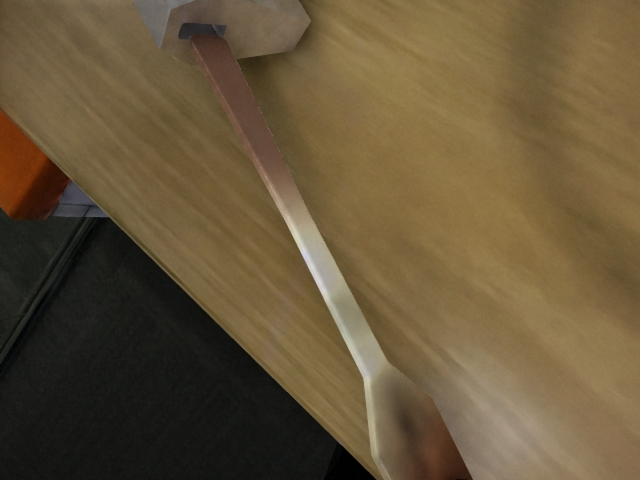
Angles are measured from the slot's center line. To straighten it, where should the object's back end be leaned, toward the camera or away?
It should be leaned away from the camera.
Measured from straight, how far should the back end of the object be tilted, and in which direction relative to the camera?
1.5°, away from the camera
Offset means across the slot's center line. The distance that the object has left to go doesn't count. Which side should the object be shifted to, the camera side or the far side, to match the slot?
The camera side, 1.5 mm.
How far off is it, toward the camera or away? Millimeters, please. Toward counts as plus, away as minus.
-1.5 mm
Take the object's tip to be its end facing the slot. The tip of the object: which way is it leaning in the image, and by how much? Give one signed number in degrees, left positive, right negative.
-2.3°
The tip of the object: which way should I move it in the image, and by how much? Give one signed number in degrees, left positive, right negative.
2.3°
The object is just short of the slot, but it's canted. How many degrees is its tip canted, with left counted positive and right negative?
-2.3°
